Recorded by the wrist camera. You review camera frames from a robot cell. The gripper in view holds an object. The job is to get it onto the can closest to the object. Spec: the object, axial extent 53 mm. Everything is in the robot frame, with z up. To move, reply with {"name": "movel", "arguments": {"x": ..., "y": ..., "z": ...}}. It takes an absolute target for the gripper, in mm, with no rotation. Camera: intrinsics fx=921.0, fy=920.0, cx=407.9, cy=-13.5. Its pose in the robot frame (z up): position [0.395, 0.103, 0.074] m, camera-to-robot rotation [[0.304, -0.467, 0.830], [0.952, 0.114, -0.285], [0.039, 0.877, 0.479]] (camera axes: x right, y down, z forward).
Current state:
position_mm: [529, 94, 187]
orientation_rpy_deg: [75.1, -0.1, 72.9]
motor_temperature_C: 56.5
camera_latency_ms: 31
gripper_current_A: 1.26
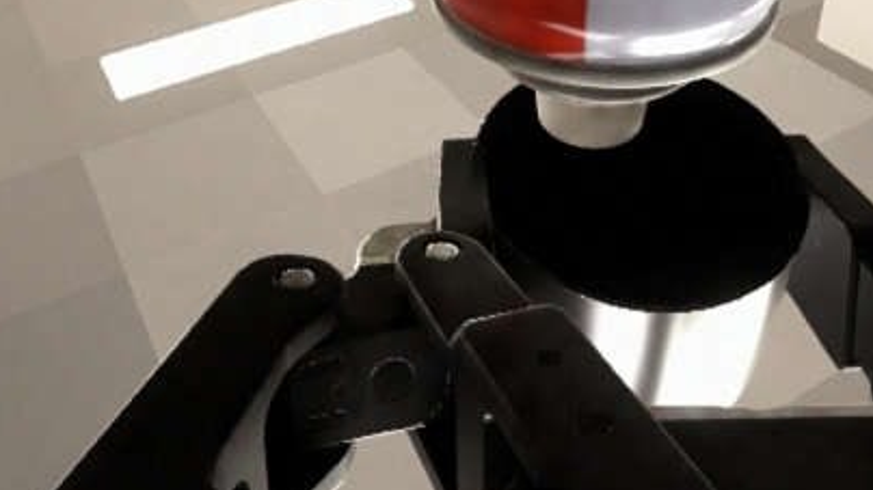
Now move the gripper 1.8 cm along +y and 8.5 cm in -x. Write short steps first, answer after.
Now at [529, 94, 187]
Move by [-85, 18, 0]
x: 529 - 85 = 444
y: 94 + 18 = 112
z: 187 + 0 = 187
Answer: {"name": "movel", "arguments": {"x": 444, "y": 112, "z": 187}}

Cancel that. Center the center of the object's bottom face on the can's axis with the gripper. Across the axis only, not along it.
{"name": "movel", "arguments": {"x": 531, "y": 86, "z": 187}}

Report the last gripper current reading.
1.26 A
